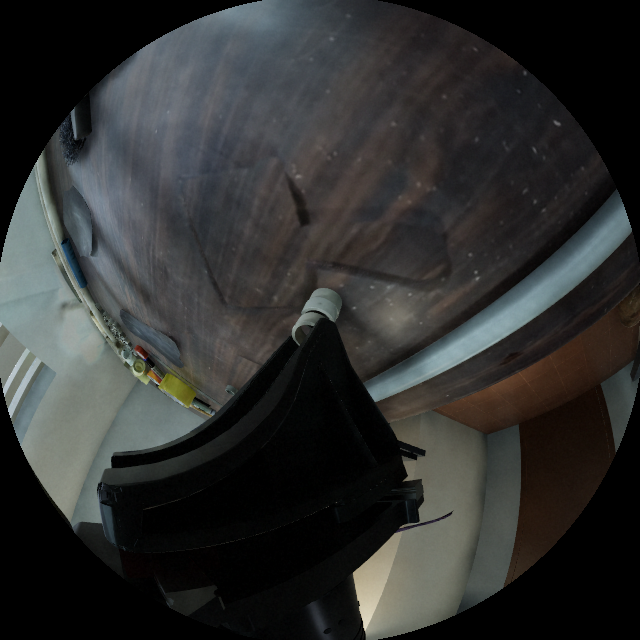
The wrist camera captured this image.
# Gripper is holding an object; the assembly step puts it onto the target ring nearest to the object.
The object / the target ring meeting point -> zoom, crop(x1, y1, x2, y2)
crop(270, 280, 370, 380)
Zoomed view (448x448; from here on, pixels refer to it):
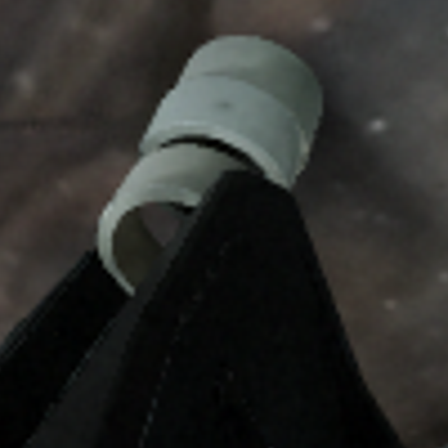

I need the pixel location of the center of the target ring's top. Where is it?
(210, 182)

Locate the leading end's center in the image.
(199, 212)

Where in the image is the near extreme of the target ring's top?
(231, 131)

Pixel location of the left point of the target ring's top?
(137, 152)

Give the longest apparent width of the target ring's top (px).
158 px

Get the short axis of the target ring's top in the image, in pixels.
103 px

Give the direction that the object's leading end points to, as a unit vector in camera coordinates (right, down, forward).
[0.27, -0.52, 0.81]

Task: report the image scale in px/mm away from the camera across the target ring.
4.9

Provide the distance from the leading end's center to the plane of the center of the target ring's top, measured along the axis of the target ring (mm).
4 mm

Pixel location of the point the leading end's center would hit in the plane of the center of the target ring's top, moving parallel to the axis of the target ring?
(207, 192)

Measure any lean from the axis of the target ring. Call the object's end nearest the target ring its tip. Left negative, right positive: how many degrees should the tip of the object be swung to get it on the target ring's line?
-4°

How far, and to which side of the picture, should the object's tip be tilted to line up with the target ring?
4° to the left

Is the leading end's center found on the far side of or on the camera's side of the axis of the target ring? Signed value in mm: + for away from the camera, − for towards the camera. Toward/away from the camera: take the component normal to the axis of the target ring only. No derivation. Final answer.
2

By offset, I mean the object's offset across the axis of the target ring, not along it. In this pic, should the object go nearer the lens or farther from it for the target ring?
Nearer

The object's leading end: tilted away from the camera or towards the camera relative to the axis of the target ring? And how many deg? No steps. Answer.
away, 13°
